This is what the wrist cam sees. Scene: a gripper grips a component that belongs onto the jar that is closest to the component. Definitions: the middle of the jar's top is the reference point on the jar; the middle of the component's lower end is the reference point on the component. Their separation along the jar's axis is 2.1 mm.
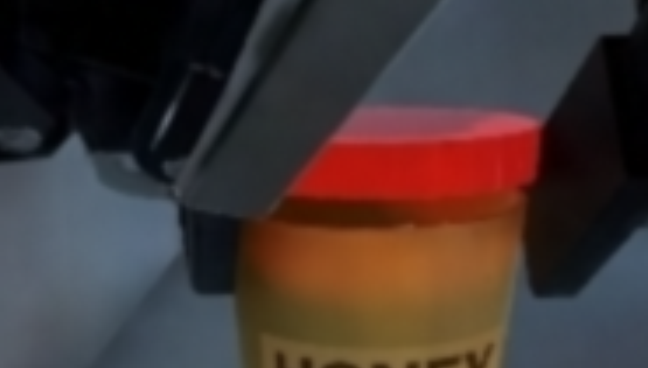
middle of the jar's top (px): (371, 195)
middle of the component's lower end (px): (371, 172)
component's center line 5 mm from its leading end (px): (373, 140)
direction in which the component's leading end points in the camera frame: [0.03, 0.95, 0.32]
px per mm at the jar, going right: 6.7
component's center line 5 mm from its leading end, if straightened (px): (372, 140)
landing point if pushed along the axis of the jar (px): (371, 185)
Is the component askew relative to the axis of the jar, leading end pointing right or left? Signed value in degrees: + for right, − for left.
-1
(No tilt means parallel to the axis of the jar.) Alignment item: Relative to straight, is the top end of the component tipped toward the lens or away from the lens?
The top end is tipped 2° away from the lens.
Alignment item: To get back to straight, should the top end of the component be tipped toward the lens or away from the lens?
The top end should be tipped 2° toward the lens.
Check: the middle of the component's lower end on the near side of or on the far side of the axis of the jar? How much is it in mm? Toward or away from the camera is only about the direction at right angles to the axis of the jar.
Unclear from this view: probably between 0.0 mm and 12.0 mm to the far side. I'd look again from closer, or from another side.
